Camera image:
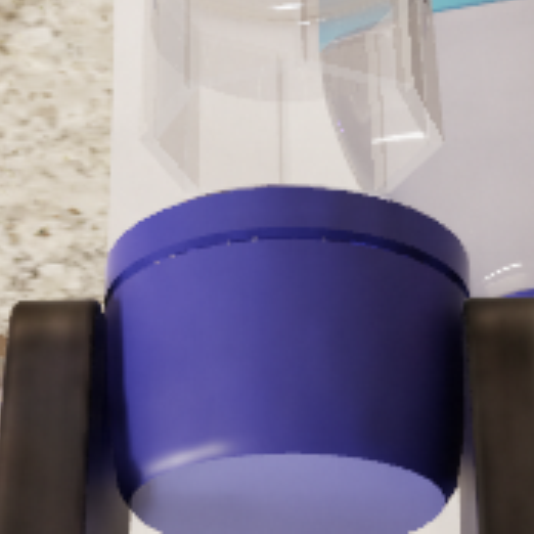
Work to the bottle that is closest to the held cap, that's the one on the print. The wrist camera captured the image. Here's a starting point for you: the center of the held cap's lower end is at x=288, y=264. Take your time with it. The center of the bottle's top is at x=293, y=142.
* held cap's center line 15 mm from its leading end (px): x=288, y=429
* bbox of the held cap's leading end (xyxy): [106, 176, 469, 337]
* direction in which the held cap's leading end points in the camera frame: [-0.01, -0.84, 0.54]
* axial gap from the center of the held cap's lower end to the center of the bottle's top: 8.0 mm
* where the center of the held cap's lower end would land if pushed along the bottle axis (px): x=286, y=184
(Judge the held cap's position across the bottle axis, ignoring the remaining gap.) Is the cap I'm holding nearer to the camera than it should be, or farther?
It's farther than it should be.
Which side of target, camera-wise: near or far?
Far.
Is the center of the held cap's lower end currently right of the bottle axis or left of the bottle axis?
left
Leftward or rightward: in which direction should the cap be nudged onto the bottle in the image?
Rightward
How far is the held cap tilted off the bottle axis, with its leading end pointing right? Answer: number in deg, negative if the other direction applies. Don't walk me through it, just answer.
1.0
